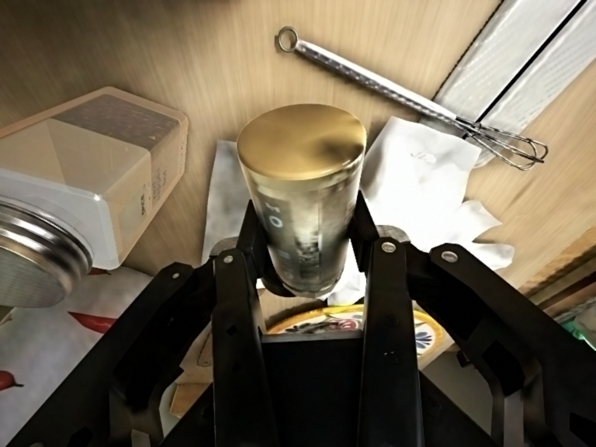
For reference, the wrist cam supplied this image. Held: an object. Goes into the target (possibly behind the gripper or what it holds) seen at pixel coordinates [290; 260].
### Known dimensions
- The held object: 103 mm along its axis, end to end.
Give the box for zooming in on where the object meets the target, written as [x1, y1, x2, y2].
[150, 20, 520, 390]
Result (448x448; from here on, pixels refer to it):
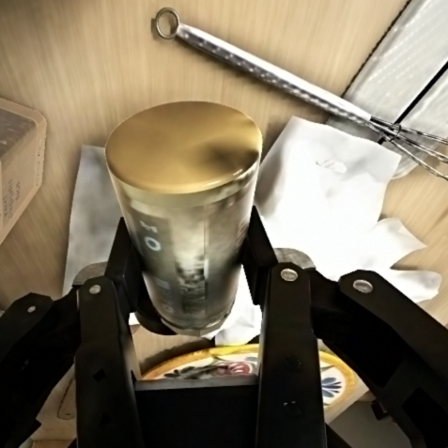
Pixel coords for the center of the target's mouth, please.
[170, 291]
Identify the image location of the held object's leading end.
[193, 299]
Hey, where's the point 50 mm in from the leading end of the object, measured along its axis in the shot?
[189, 246]
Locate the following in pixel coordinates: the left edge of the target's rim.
[134, 291]
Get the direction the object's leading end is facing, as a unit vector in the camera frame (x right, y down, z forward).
[0.08, 0.62, 0.78]
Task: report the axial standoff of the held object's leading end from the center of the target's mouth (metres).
0.0107 m
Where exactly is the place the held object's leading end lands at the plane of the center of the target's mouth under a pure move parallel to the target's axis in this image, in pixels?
[193, 311]
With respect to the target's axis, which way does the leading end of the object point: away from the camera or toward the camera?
away
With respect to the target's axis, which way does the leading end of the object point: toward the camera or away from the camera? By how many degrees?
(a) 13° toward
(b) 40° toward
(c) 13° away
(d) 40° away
c
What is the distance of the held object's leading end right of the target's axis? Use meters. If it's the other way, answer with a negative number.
+0.0146
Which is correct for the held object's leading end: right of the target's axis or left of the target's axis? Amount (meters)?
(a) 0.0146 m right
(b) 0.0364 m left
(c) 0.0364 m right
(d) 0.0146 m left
a
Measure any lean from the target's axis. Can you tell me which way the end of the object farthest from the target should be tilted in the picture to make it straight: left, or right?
Right
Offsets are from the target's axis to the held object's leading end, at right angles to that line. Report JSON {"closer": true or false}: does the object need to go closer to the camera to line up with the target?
{"closer": false}
